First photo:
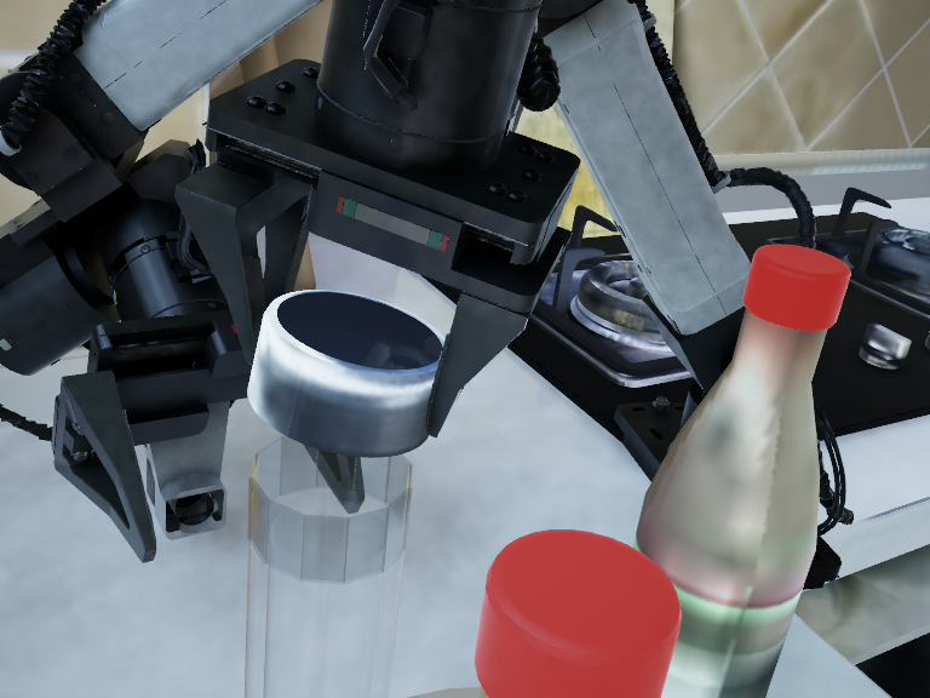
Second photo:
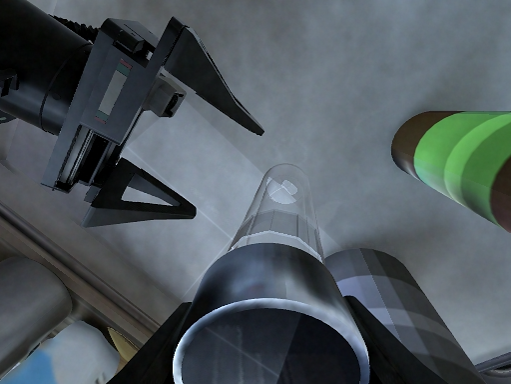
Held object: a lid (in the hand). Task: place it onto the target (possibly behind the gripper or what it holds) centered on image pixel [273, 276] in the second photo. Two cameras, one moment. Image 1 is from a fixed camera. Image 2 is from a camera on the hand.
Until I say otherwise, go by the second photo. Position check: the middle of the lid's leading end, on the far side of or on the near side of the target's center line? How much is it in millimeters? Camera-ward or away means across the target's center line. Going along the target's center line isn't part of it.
Near side, 4.3 mm

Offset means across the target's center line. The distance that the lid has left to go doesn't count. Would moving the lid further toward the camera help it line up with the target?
No

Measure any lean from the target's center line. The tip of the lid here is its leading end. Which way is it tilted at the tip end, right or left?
left

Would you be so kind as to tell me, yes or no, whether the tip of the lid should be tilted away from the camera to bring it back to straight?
No
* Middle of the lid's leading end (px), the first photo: (341, 405)
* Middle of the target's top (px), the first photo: (332, 470)
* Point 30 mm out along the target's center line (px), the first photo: (337, 398)
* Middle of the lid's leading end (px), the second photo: (267, 306)
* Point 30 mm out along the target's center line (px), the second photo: (266, 323)
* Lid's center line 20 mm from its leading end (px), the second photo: (268, 348)
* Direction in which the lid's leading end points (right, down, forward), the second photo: [0.04, -0.27, 0.96]
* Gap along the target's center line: 24.9 mm
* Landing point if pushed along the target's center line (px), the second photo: (273, 270)
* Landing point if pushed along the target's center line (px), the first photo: (337, 464)

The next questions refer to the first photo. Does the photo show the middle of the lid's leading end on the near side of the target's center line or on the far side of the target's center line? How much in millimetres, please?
Far side, 4.1 mm

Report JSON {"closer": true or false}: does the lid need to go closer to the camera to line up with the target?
{"closer": true}
